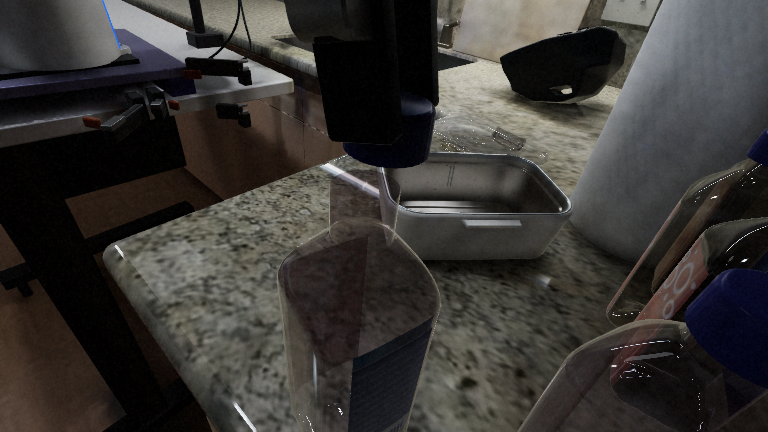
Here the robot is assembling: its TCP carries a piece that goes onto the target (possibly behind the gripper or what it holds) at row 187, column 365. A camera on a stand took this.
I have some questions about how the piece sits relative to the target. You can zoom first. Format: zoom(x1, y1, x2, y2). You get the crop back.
zoom(270, 80, 450, 260)
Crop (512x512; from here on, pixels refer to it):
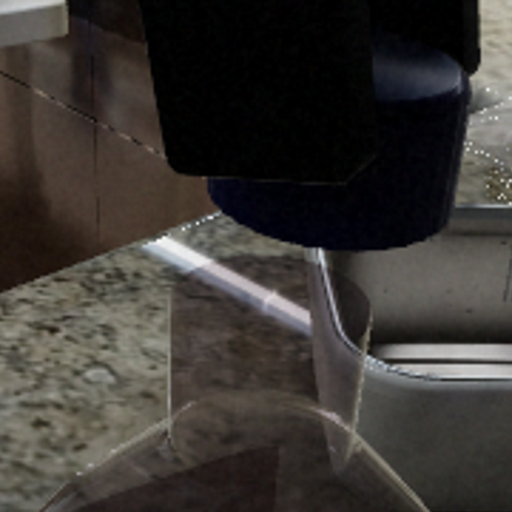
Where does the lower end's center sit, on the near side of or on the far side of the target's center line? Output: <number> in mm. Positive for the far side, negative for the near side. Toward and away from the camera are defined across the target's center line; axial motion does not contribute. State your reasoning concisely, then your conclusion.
Lower end at [330, 191], target at [272, 304]
Gap along the axis ≈ 12.6 mm
Pushed straight on, it lands at [321, 278]
Its miss has a component of 29.8 px to the far side
Scale that way ≈ 3.97 px/mm
Offset = 29.8 / 3.97 = 7.5 mm
Answer: 7.5
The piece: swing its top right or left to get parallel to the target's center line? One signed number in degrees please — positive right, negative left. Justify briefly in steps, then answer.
Lower end at [330, 191]
10 mm back along its center line: [339, 114]
If it were straight, that would be at [338, 114]
The difference has a component of 1.3 px right
At about 8.36 px/mm, that's 1.3 / 8.36 = 0.2 mm
Its top leans asin(0.2 / 10) = 1° that way, so its lower end points left
Answer: -1
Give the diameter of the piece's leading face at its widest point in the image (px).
248 px
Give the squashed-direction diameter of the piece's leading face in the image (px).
107 px
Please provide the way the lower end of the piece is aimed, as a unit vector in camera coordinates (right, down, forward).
[-0.11, 0.80, 0.58]
